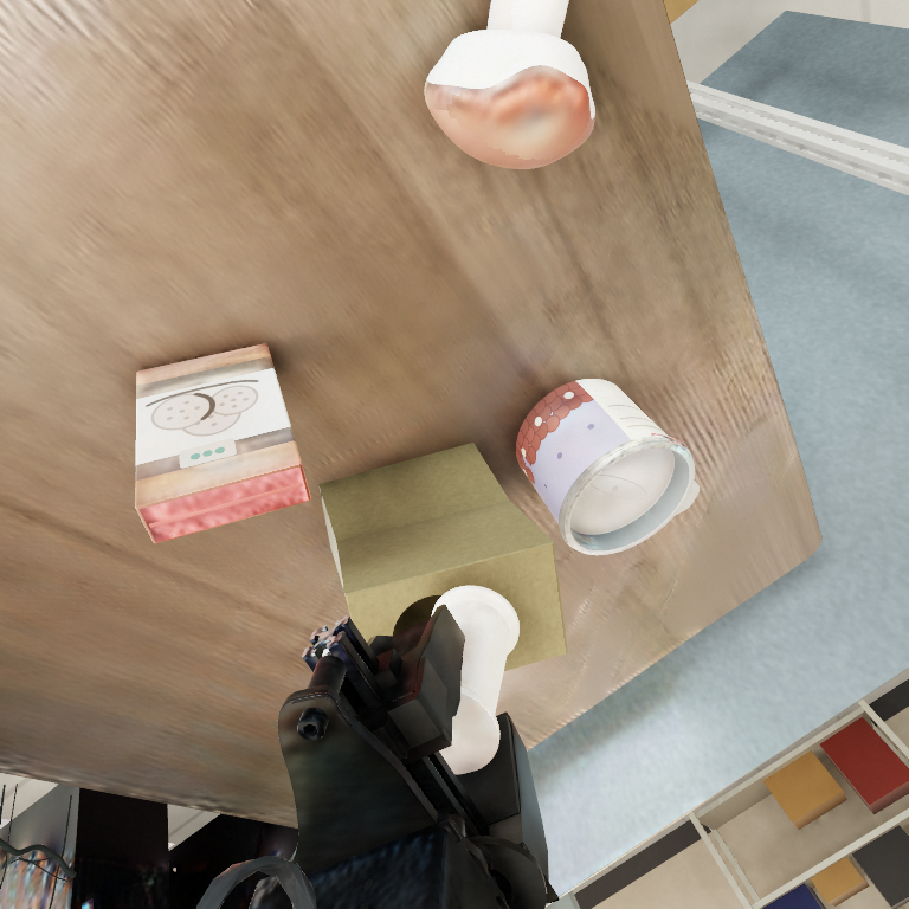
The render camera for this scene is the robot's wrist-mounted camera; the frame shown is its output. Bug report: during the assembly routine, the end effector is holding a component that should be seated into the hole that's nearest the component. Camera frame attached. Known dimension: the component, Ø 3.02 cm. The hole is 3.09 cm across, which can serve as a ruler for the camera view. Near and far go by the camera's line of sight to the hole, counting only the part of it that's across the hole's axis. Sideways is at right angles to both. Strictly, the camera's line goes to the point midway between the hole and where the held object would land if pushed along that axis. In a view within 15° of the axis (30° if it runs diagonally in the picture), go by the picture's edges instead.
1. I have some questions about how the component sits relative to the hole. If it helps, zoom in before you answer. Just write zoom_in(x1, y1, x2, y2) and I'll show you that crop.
zoom_in(360, 470, 580, 690)
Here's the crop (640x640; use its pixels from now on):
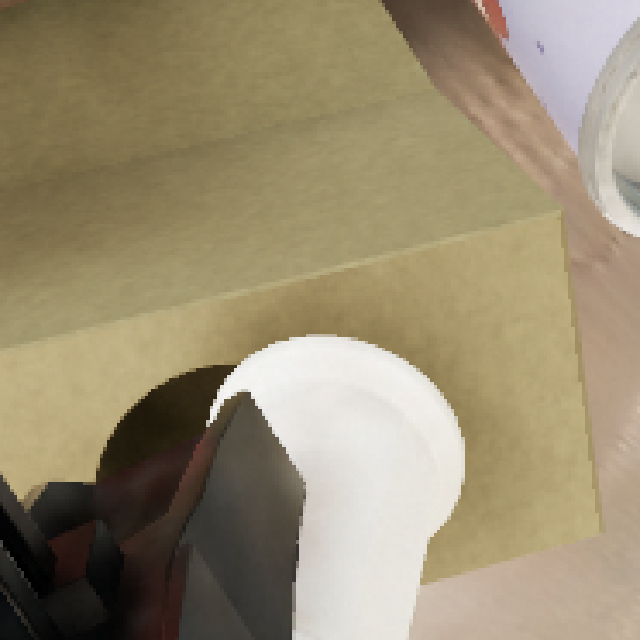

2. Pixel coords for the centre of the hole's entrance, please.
(219, 480)

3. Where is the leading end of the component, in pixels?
(336, 446)

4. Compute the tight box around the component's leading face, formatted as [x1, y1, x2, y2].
[211, 334, 464, 552]

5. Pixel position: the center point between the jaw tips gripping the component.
(270, 620)

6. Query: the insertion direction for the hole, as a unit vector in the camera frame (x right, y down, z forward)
[-0.23, -0.22, 0.95]

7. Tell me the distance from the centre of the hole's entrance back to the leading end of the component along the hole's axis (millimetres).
11.6

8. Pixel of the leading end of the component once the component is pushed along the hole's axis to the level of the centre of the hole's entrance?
(311, 401)

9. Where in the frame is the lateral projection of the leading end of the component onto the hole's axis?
(239, 528)

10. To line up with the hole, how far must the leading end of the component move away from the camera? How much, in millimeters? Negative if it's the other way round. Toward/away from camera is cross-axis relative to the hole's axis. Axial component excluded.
3.9

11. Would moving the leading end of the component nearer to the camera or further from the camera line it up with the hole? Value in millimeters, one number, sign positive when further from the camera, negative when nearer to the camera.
3.9

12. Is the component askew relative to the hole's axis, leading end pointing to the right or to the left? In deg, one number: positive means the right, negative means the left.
26
